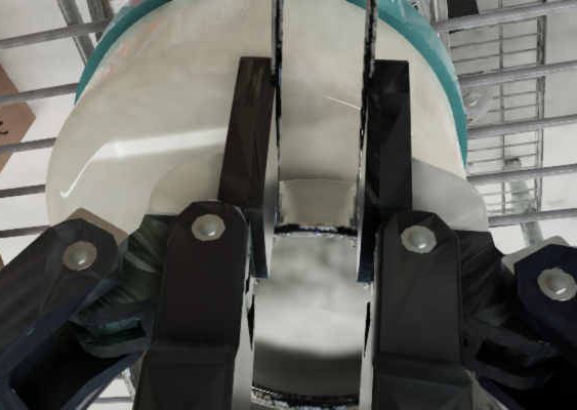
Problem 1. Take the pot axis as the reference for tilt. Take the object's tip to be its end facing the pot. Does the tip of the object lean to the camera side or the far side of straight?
It leans to the far side, by 4°.

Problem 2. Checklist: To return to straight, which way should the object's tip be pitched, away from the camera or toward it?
The tip should be pitched 4° toward the camera.

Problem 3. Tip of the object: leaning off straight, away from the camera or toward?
Away

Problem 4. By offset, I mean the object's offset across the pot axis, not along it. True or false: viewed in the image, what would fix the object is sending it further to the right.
False

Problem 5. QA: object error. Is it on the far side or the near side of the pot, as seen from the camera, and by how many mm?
Far side, 13 mm

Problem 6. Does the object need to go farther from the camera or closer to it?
Closer to the camera, by 13 mm.
